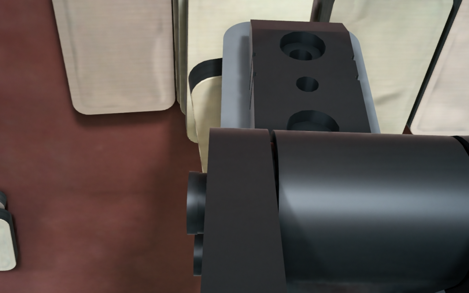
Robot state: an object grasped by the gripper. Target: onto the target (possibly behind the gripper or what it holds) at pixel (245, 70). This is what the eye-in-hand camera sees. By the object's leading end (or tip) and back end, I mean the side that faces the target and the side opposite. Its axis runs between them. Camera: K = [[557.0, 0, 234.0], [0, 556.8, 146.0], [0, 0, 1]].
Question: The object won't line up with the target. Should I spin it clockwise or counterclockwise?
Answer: Spin it 8° clockwise.
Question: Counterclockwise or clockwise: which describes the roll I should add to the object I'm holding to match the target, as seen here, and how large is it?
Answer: Clockwise, 8°.
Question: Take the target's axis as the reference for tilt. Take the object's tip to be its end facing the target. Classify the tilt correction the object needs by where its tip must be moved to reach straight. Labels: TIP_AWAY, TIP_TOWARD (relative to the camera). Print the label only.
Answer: TIP_AWAY
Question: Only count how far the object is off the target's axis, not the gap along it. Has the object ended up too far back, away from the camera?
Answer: No
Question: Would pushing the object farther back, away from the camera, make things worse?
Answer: No
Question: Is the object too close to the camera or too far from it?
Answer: Too close
